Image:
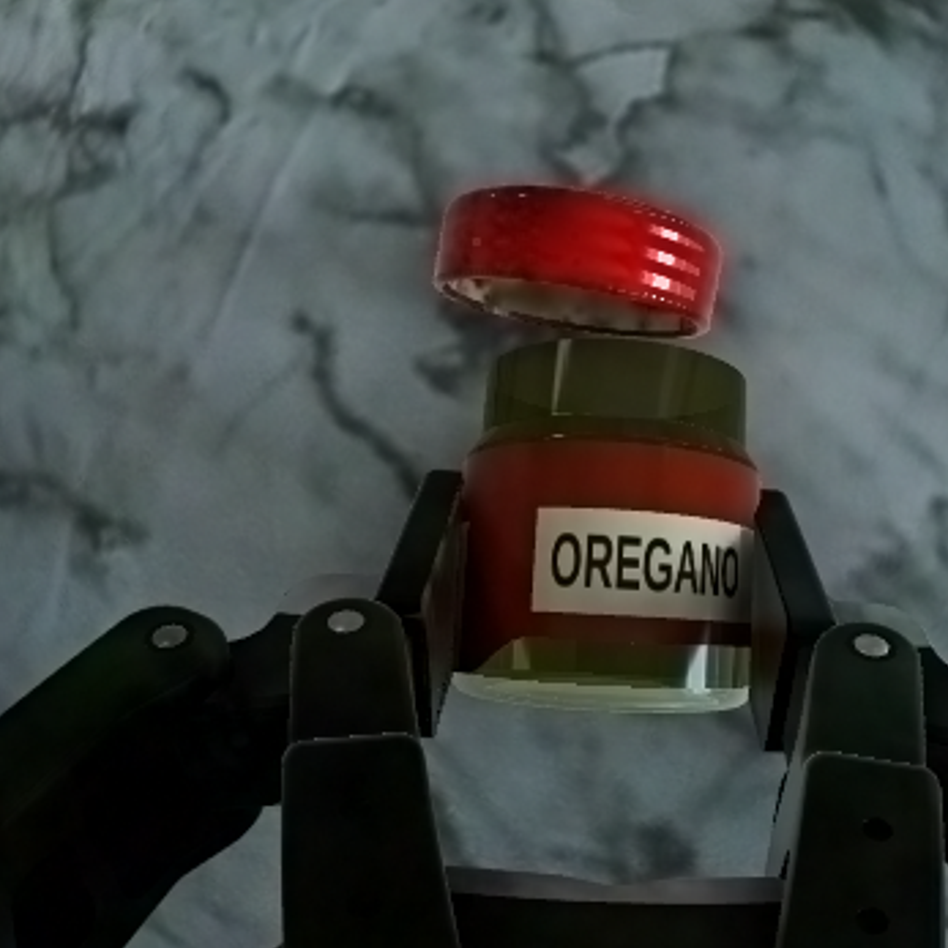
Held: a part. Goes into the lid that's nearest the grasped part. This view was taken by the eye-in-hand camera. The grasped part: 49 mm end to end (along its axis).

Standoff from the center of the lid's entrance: 10.1 mm
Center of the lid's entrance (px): (570, 310)
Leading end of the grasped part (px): (616, 383)
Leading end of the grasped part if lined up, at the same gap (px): (559, 373)
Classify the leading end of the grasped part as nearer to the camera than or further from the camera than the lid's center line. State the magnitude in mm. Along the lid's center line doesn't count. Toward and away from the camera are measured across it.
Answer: Can't tell exactly from this view: probably between 6.0 mm nearer and 5.0 mm further. A closer look or another angle would help.
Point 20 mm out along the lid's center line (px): (549, 436)
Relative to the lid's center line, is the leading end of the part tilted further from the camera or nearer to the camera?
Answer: Further
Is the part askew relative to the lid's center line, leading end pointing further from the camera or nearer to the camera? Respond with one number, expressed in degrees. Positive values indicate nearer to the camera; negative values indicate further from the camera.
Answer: -13
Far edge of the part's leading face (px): (610, 417)
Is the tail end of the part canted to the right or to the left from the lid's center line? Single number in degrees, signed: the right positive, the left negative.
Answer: 5
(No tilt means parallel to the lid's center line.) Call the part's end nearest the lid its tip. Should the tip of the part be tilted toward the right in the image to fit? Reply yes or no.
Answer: yes
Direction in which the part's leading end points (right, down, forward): [0.04, -0.97, 0.23]
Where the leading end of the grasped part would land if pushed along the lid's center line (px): (627, 319)
